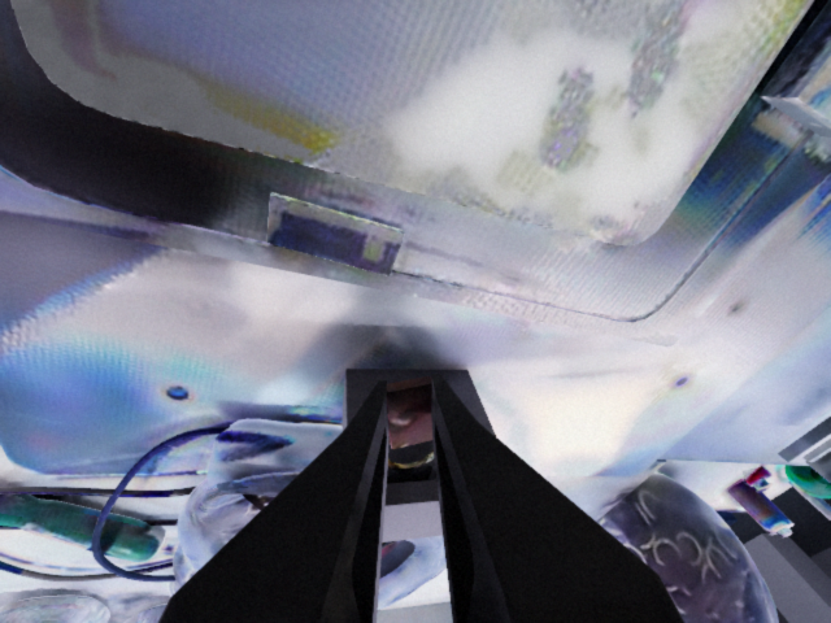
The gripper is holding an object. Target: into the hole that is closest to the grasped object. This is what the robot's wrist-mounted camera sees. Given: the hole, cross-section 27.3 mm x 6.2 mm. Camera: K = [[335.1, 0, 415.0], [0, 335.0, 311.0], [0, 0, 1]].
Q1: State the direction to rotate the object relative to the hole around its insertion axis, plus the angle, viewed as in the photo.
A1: clockwise, 4°
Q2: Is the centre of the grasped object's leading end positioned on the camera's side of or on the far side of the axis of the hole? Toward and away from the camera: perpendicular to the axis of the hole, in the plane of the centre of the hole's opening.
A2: Far side
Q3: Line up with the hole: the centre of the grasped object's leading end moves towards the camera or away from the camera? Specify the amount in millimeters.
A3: 3.8 mm towards
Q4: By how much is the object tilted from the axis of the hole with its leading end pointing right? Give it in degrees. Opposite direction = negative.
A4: 11
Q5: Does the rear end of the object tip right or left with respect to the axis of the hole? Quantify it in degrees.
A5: 11° left
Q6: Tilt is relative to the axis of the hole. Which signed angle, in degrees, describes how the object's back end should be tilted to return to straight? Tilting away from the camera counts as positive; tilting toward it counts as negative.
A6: +3°
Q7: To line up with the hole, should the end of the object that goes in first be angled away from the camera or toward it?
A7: toward
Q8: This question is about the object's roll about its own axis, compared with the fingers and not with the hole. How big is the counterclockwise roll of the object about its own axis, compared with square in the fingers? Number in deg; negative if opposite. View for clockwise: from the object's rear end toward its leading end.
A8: 13
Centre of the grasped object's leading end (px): (412, 467)
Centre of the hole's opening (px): (401, 474)
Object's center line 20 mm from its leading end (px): (411, 436)
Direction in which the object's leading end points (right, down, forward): [0.02, 0.83, 0.55]
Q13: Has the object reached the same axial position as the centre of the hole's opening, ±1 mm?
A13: Yes
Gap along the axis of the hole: 0.7 mm
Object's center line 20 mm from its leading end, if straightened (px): (421, 436)
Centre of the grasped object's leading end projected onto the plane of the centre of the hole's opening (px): (412, 468)
